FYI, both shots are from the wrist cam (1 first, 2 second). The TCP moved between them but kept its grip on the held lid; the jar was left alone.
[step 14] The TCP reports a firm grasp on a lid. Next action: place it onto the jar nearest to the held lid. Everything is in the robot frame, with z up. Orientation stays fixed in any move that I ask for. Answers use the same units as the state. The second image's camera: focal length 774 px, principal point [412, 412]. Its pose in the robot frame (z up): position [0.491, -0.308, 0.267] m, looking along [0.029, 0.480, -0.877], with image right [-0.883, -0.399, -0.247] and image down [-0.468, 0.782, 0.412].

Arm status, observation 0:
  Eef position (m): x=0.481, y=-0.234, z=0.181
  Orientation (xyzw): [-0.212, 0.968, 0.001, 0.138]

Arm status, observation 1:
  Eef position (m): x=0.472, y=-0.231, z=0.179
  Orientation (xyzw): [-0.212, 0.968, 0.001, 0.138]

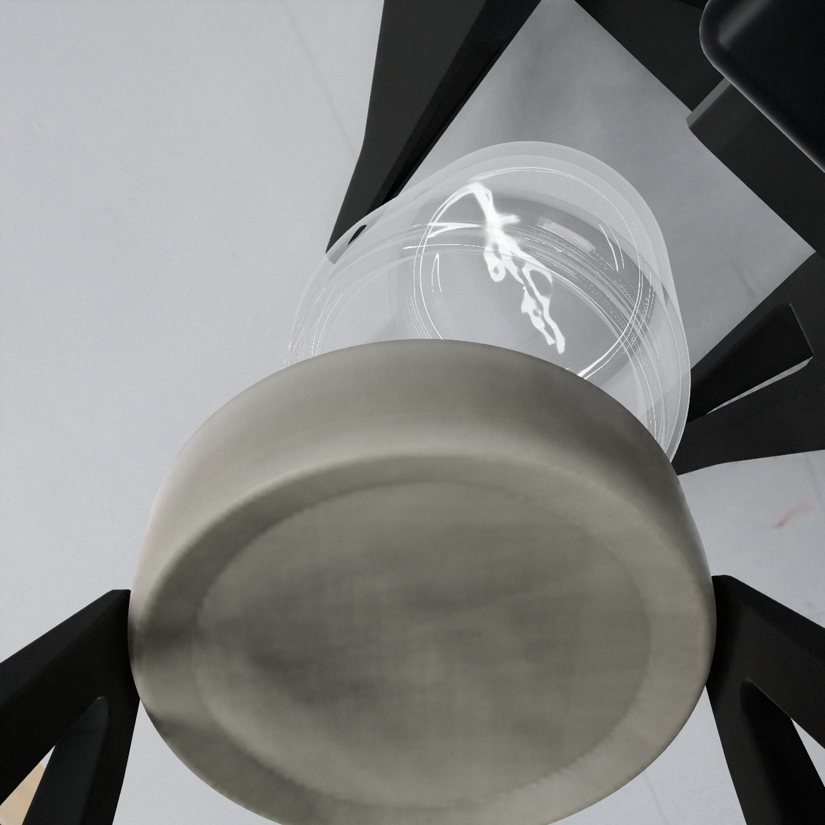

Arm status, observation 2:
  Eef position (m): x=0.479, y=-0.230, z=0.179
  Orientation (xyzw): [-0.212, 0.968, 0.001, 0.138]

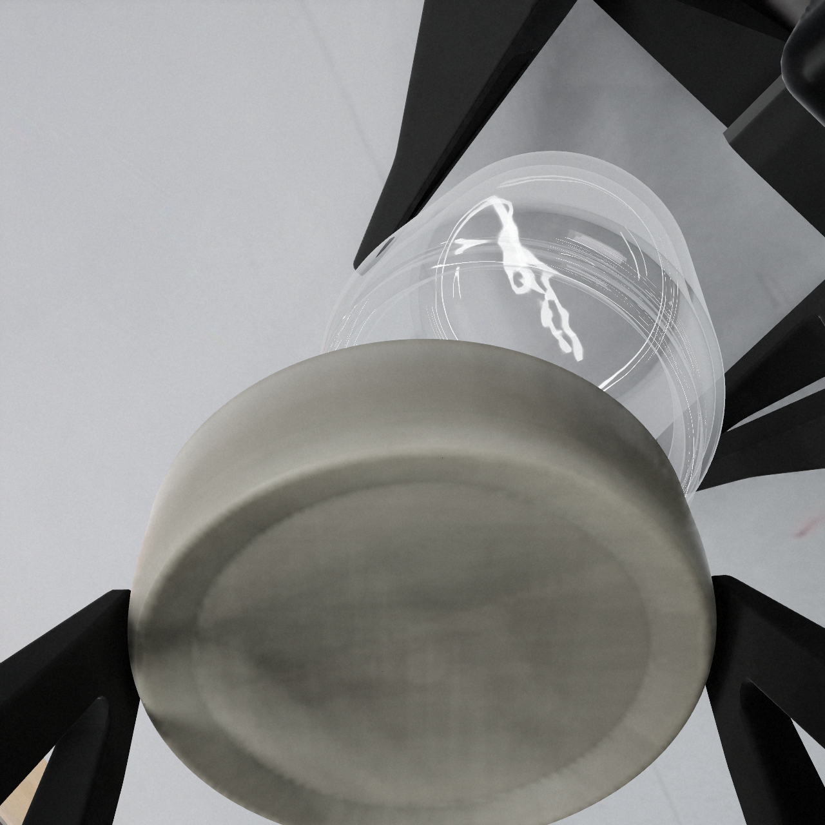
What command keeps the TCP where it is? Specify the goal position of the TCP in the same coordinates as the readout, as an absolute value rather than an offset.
x=0.479, y=-0.230, z=0.179
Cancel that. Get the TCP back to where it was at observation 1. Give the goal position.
x=0.472, y=-0.231, z=0.179
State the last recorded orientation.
[-0.212, 0.968, 0.001, 0.138]
